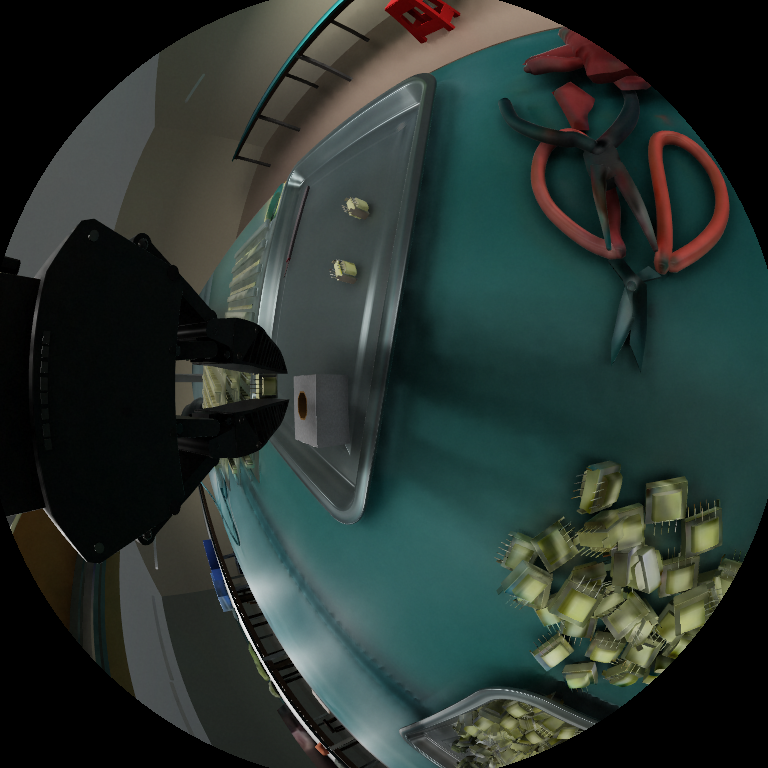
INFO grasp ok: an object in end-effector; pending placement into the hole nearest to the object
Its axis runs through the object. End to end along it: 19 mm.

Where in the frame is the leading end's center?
(275, 386)
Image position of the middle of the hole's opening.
(302, 405)
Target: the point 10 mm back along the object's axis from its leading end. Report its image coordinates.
(263, 386)
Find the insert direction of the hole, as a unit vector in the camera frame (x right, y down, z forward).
[0.75, 0.00, 0.66]
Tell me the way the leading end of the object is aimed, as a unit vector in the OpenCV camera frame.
[0.68, -0.01, 0.73]
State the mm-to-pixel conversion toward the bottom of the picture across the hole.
1.3
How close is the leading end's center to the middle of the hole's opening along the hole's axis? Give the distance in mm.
22.9 mm
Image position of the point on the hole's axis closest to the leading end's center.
(274, 406)
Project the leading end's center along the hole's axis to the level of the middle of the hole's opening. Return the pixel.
(304, 385)
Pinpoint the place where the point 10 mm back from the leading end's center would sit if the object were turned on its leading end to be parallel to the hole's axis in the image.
(262, 386)
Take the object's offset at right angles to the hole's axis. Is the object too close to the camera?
Yes.
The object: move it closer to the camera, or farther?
Farther
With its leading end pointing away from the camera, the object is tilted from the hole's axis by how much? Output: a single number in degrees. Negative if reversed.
6
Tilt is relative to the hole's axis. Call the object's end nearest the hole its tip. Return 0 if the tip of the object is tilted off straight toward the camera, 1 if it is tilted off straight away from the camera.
1
